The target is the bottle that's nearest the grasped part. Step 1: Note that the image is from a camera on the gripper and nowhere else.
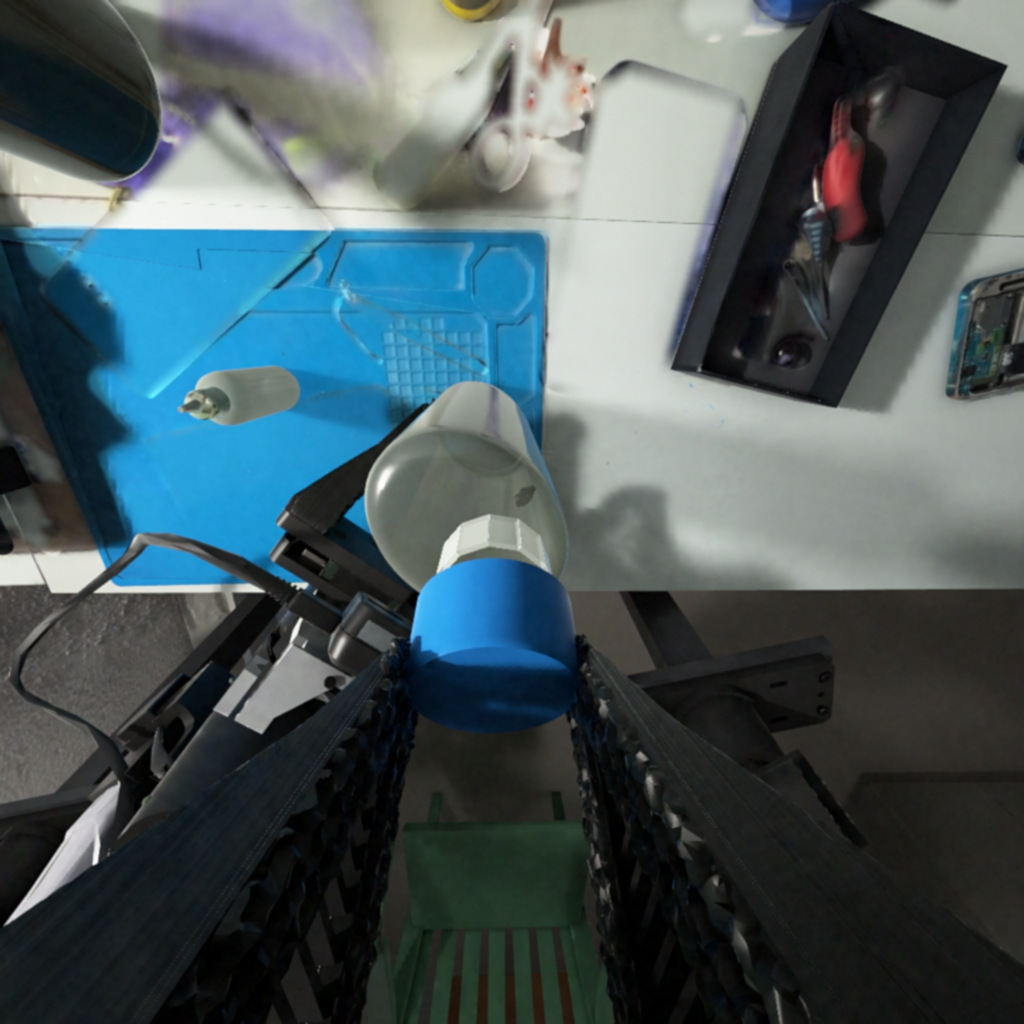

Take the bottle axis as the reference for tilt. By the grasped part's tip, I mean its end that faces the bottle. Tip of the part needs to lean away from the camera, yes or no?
Yes
